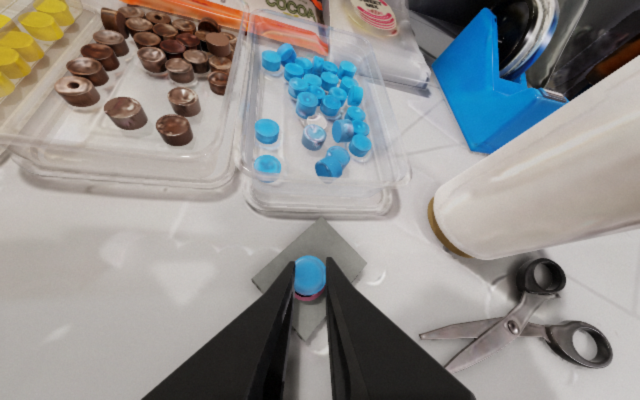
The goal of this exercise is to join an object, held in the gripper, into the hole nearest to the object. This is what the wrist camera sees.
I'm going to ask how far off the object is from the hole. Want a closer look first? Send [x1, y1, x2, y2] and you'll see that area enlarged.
[260, 220, 360, 320]
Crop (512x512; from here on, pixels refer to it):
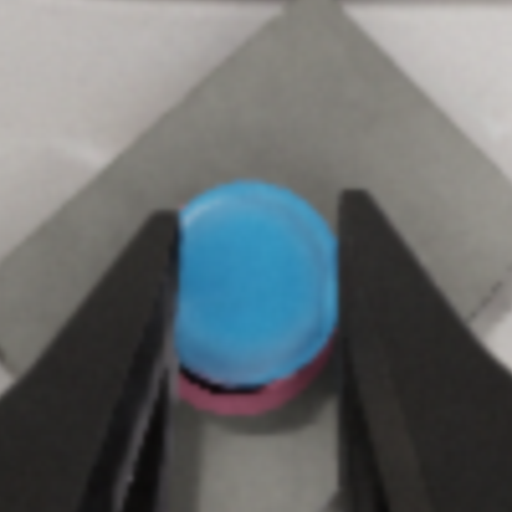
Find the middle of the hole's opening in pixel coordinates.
(239, 298)
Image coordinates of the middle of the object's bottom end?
(240, 292)
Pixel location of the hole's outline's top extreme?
(242, 206)
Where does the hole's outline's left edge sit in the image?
(150, 295)
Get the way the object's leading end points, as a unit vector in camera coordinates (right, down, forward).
[-0.14, 0.45, 0.88]
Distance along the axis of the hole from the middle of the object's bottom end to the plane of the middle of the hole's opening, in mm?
Hard to tell when looking along the axis: roughly 0 to 7 mm. A side view would settle it.
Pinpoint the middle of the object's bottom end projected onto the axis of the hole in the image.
(244, 295)
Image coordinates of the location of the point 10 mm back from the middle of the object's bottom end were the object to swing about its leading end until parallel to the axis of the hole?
(260, 280)
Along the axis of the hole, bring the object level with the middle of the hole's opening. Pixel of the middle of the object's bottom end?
(235, 295)
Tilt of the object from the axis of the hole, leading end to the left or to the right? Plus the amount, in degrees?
7° right
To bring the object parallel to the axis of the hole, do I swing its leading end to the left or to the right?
left
